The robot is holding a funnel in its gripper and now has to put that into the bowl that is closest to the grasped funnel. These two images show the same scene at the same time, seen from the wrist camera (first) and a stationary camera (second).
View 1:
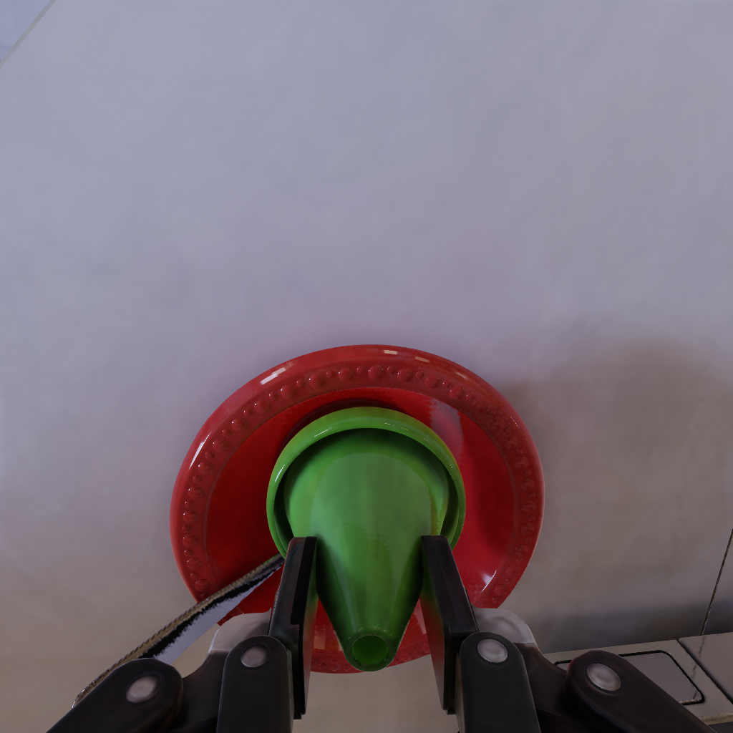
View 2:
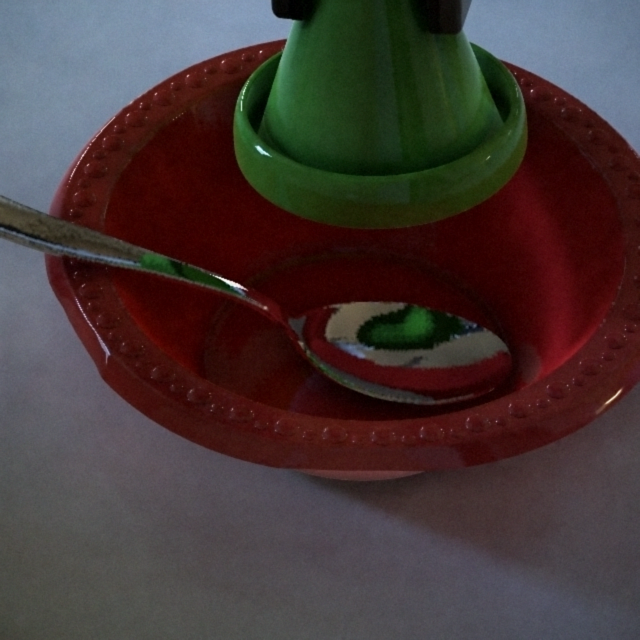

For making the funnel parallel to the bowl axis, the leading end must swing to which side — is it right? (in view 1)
No
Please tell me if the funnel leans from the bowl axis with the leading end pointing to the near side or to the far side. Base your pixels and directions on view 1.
Far side
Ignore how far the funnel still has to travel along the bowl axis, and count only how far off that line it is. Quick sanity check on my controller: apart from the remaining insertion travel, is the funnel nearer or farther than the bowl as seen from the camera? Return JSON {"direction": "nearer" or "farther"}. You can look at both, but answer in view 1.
{"direction": "nearer"}
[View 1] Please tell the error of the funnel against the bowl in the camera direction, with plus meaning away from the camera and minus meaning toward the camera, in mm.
-22.0 mm
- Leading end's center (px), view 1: [366, 495]
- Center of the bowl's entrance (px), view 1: [366, 535]
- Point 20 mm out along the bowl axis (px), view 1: [373, 572]
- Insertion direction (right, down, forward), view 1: [-0.12, -0.30, 0.95]
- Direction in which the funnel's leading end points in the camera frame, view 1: [-0.02, -0.23, 0.97]
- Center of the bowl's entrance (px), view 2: [364, 223]
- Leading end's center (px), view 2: [380, 143]
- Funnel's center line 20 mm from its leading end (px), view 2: [377, 74]
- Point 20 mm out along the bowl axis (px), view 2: [368, 159]
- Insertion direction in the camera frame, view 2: [-0.03, 0.71, 0.71]
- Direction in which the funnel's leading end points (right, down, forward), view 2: [0.05, 0.77, 0.64]
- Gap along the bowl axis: 6.0 mm
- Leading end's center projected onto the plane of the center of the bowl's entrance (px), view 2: [379, 162]
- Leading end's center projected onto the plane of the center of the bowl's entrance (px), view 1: [364, 486]
